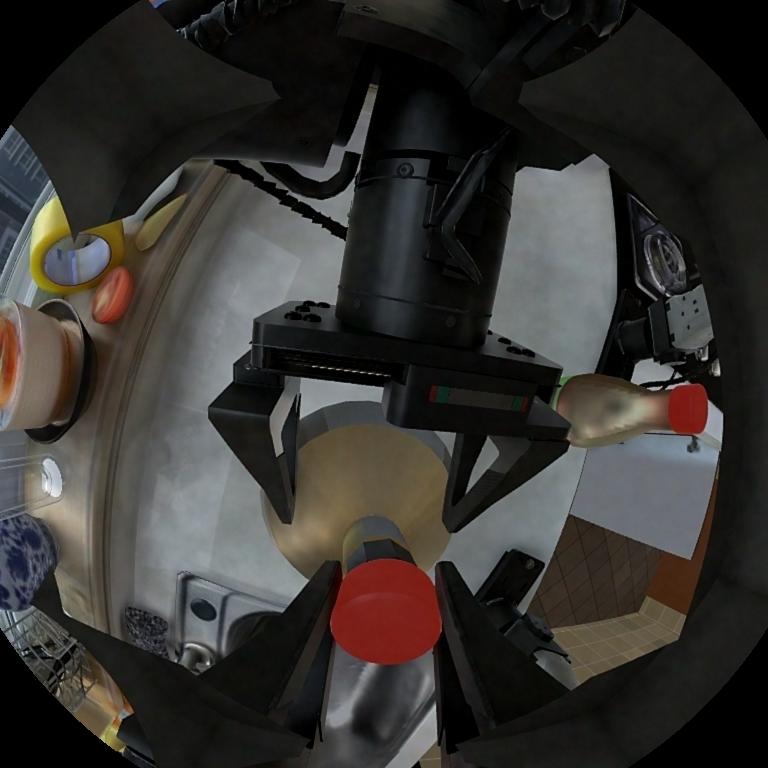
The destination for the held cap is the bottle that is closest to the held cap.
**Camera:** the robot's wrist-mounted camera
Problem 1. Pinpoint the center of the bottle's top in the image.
[385, 588]

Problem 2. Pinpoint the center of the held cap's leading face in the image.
[387, 595]

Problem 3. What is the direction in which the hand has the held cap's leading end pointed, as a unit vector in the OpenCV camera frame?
[0.03, 0.03, 1.00]

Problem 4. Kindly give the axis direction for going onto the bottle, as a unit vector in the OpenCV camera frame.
[-0.15, 0.07, 0.99]

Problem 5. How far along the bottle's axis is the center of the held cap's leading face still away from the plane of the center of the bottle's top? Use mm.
5 mm

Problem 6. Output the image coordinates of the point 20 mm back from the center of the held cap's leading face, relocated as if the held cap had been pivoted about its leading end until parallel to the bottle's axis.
[398, 631]

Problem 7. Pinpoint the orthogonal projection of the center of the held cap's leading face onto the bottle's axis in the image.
[387, 595]

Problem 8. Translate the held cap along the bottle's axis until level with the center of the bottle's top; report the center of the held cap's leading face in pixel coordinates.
[385, 588]

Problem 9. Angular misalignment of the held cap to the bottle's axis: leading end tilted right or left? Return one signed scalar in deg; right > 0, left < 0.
10.6

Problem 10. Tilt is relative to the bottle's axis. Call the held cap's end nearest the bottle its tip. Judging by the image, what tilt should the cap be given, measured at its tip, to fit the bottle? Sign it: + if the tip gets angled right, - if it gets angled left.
-10.6°
